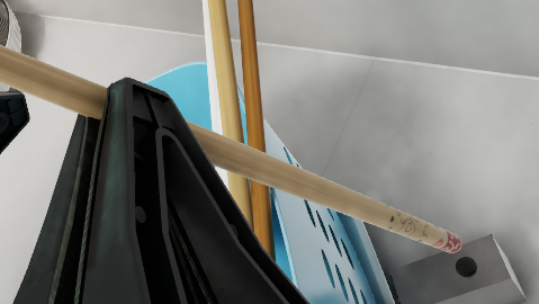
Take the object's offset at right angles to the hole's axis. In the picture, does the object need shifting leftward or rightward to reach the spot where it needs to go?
It needs shifting leftward.
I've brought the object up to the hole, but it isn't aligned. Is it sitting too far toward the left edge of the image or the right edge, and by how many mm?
The right edge, 2.5 mm
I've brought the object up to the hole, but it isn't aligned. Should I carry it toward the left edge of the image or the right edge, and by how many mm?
The left edge, 2.5 mm
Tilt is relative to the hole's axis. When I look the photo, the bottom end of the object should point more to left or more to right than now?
left
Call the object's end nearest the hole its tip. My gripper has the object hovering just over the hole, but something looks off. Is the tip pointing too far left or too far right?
Too far right.
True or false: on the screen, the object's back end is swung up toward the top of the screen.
False
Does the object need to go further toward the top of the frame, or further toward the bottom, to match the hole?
Further toward the top
